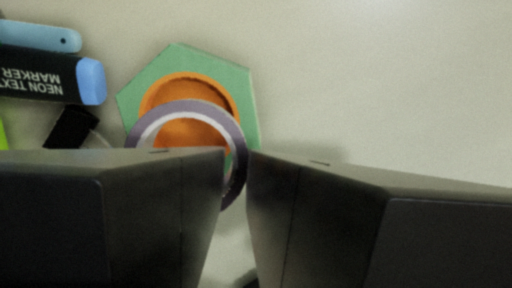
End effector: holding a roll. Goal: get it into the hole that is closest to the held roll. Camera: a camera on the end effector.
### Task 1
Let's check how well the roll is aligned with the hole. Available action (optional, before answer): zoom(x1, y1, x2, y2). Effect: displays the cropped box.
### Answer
zoom(100, 50, 300, 250)
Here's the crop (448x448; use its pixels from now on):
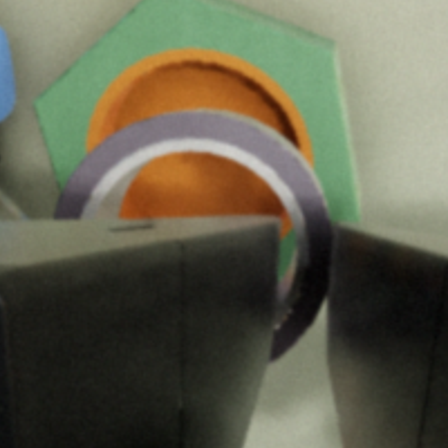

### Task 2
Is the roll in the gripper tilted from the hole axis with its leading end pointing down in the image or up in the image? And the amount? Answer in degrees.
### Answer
down, 10°

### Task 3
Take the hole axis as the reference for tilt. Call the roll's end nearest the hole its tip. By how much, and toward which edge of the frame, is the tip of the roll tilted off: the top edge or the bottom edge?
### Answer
10° toward the bottom edge

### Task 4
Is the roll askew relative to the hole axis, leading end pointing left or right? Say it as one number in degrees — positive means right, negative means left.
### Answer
-5

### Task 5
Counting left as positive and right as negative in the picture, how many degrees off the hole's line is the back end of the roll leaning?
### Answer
-5°

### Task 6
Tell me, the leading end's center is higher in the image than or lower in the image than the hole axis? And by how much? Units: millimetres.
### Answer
higher, 0.2 mm

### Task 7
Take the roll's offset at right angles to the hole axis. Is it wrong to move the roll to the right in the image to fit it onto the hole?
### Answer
Yes

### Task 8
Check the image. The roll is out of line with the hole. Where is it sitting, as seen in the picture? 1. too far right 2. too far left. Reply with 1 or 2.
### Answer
1

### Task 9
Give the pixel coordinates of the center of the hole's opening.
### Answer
[199, 163]

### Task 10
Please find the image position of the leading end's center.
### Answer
[208, 230]

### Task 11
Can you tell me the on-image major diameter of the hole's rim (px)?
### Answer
208 px

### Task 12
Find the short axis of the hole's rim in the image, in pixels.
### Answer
190 px

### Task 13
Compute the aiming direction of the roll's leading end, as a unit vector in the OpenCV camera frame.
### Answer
[-0.07, -0.17, 0.98]

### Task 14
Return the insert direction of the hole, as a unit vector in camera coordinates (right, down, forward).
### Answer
[0.02, -0.34, 0.94]

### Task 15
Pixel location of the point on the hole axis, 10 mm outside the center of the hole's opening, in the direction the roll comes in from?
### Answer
[188, 178]

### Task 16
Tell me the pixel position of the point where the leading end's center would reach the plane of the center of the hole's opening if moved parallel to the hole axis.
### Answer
[246, 163]
